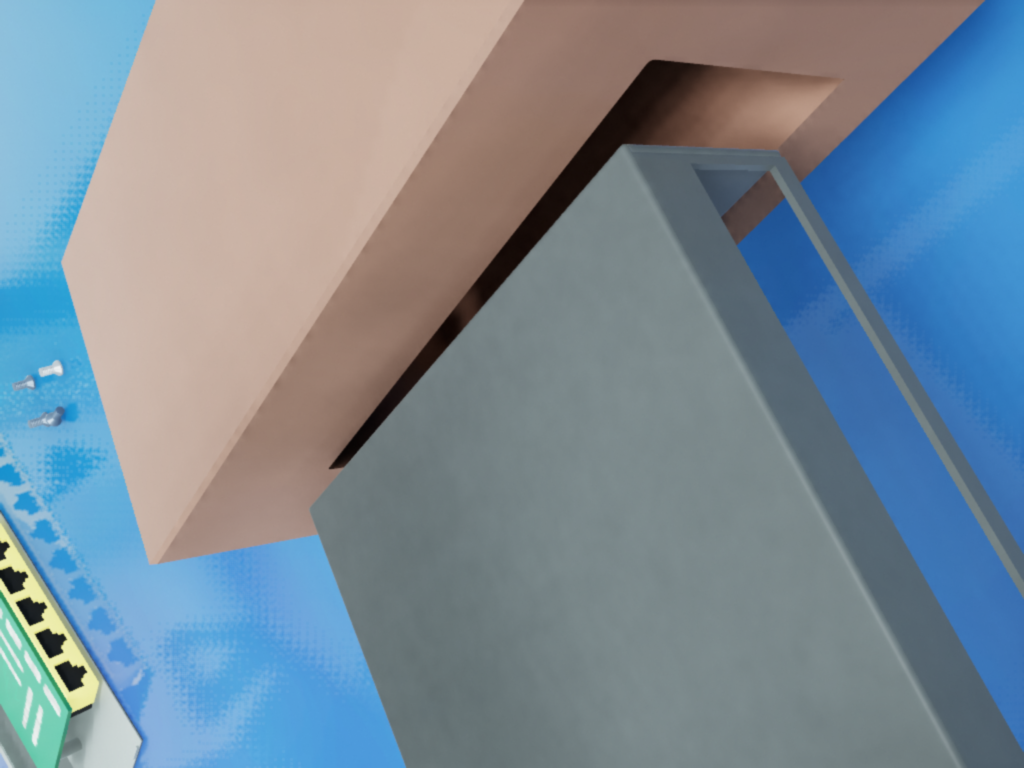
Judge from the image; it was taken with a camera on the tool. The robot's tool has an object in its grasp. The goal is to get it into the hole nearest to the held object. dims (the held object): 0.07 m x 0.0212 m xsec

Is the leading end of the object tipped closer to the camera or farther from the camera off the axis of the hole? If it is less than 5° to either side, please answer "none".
none

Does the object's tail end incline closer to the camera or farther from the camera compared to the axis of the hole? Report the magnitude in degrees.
farther, 1°

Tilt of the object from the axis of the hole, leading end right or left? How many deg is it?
left, 1°

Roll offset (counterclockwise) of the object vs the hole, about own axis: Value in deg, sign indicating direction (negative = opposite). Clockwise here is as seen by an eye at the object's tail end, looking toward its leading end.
-1

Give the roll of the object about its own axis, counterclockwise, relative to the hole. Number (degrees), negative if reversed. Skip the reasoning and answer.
-1

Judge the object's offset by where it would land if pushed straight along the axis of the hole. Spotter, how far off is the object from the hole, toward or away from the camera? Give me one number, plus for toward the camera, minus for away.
+4 mm

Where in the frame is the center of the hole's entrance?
[551, 300]

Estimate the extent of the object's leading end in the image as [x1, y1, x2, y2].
[306, 141, 779, 508]

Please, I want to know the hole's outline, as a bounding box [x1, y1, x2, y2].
[327, 59, 844, 469]

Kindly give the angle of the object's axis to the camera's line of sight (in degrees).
68°

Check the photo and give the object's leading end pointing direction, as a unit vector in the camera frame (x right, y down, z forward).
[-0.39, -0.85, 0.35]

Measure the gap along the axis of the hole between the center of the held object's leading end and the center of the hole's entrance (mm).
6 mm

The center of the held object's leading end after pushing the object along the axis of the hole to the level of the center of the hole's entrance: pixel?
[492, 310]
